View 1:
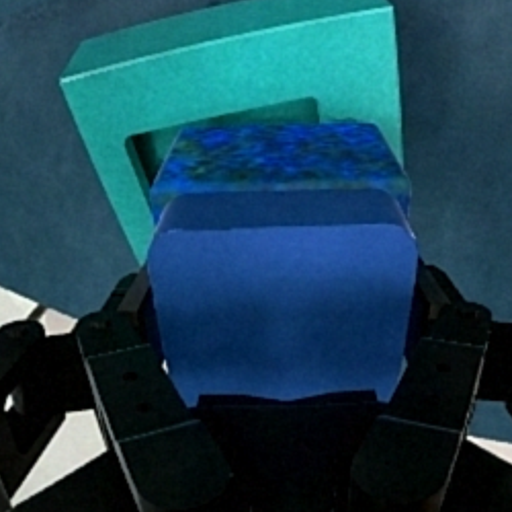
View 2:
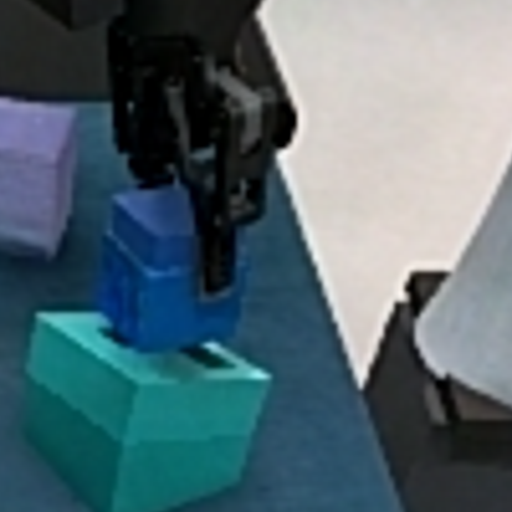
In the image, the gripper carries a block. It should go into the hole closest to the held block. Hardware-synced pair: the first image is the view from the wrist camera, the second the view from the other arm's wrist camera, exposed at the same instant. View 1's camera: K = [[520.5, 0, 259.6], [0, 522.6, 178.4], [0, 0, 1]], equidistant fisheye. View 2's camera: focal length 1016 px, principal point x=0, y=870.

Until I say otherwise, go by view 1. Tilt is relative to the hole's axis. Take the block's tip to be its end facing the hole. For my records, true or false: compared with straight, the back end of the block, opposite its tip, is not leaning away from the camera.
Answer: True
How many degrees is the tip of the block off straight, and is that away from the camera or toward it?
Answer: 12.1°, away from the camera
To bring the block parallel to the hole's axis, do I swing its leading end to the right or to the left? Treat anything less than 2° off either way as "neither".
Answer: left
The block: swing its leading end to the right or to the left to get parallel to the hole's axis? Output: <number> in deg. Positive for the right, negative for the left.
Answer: -4.4
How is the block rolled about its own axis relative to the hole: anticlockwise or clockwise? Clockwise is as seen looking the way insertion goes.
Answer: clockwise
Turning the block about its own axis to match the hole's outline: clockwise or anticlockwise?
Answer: anticlockwise
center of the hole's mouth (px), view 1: x=239, y=195
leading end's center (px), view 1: x=280, y=216
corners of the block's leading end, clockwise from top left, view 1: x=176, y=127, x=380, y=122, x=369, y=290, x=194, y=294
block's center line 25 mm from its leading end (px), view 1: x=281, y=256
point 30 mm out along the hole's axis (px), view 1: x=244, y=255
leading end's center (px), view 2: x=164, y=321
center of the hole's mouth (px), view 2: x=167, y=349
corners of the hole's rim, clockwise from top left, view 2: x=94, y=329, x=175, y=328, x=241, y=369, x=158, y=371
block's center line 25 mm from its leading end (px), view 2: x=170, y=276
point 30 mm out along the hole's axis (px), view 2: x=182, y=294
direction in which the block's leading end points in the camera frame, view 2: [-0.02, 0.60, 0.80]
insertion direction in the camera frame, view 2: [-0.18, 0.71, 0.69]
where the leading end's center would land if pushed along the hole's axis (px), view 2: x=159, y=340
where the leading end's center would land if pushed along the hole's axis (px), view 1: x=277, y=195
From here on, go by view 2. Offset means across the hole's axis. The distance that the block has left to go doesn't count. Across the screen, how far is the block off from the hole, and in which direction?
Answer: 6 mm to the left
